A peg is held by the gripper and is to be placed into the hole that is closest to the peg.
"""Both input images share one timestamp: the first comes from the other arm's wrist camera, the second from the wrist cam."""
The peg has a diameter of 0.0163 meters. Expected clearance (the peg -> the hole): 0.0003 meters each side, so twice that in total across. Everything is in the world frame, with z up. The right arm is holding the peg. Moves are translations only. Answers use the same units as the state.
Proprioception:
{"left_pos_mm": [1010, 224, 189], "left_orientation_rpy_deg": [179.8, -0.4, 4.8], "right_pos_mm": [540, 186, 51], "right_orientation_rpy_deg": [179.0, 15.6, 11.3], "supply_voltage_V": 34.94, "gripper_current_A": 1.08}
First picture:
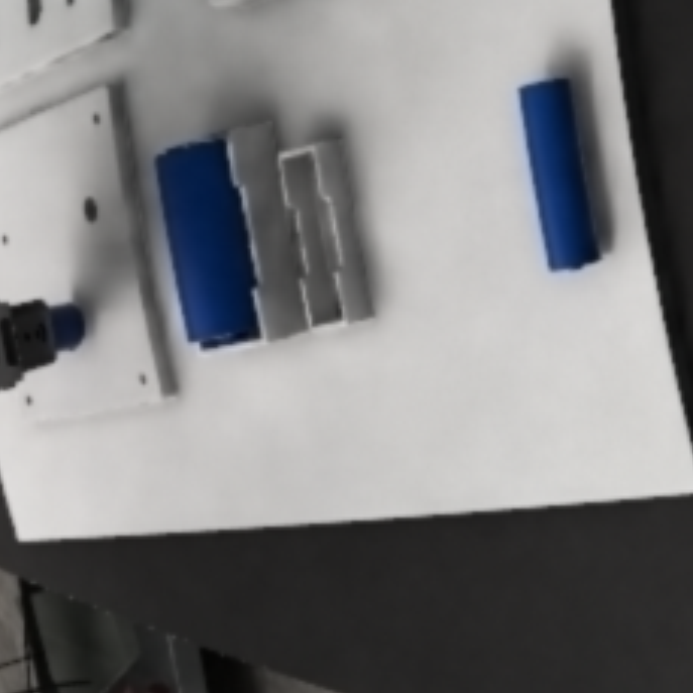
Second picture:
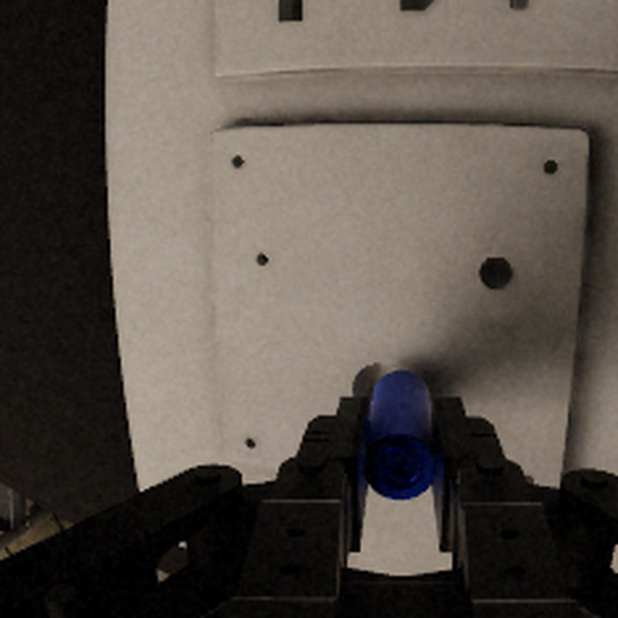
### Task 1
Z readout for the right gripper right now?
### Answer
51

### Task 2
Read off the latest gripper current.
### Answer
1.08 A

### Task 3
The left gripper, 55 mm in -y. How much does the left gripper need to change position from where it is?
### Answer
[0, -55, 0]
